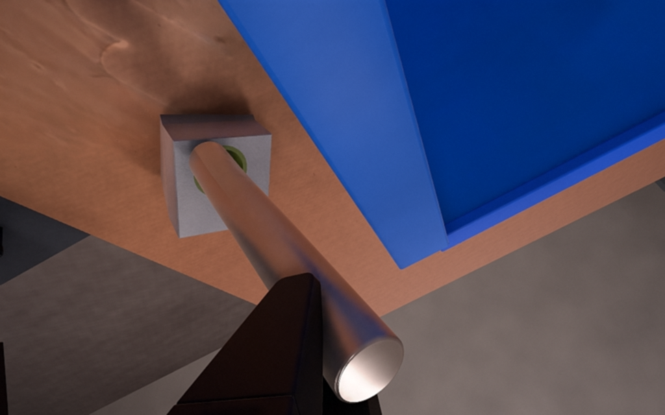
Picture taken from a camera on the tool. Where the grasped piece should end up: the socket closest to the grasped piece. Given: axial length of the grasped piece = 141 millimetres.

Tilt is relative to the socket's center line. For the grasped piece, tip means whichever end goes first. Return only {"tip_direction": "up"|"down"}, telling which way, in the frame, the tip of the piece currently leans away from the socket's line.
{"tip_direction": "down"}
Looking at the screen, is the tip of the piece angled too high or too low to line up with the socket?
Too low
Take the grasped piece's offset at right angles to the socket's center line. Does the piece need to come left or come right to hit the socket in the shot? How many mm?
Right, 7.1 mm
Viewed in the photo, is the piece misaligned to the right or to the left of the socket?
Left
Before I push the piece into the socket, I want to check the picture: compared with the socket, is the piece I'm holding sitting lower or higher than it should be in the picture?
higher
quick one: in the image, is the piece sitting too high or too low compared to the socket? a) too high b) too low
a
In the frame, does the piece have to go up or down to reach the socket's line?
It has to go down in the frame.
